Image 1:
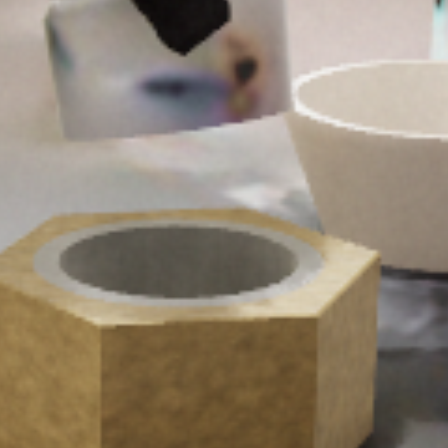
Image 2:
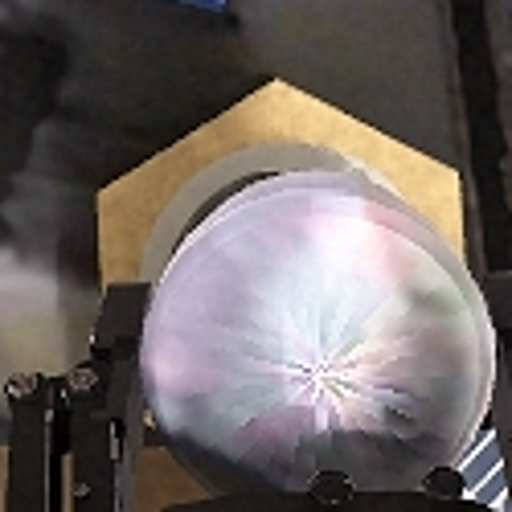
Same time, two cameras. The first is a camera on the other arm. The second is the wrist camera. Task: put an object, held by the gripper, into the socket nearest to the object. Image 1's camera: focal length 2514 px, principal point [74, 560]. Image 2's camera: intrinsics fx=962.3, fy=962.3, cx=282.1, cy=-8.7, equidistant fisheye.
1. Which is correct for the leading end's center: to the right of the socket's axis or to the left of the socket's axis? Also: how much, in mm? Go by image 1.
0 mm

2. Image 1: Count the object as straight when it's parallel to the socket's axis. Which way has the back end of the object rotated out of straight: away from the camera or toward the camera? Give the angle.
Away from the camera, 9°

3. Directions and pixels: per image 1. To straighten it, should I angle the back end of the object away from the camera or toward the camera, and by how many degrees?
Toward the camera, 9 degrees

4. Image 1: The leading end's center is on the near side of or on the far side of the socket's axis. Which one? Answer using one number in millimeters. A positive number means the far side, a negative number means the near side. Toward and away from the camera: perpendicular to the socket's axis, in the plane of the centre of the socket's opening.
+1

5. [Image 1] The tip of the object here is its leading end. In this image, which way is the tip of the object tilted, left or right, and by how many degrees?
Right, 8 degrees

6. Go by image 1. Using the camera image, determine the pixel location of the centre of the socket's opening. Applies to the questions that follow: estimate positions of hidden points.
[177, 260]

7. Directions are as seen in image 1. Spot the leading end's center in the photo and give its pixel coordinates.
[178, 121]

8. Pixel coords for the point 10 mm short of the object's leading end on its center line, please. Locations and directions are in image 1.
[173, 82]

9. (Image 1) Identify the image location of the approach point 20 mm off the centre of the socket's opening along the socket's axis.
[178, 186]

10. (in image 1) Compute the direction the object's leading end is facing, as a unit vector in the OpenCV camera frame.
[0.13, 0.96, 0.25]

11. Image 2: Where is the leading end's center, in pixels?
[315, 307]

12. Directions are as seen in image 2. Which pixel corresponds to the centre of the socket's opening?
[290, 290]

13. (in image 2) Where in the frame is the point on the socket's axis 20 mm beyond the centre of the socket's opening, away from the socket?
[304, 298]

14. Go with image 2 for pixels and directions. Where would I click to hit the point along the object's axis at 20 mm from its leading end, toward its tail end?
[316, 330]

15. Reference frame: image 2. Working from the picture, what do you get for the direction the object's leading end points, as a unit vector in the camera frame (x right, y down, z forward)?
[0.02, 0.10, 0.99]

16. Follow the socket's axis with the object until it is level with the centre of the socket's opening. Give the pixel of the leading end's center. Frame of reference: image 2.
[287, 291]

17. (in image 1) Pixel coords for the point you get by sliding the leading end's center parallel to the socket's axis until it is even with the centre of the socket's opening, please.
[176, 259]
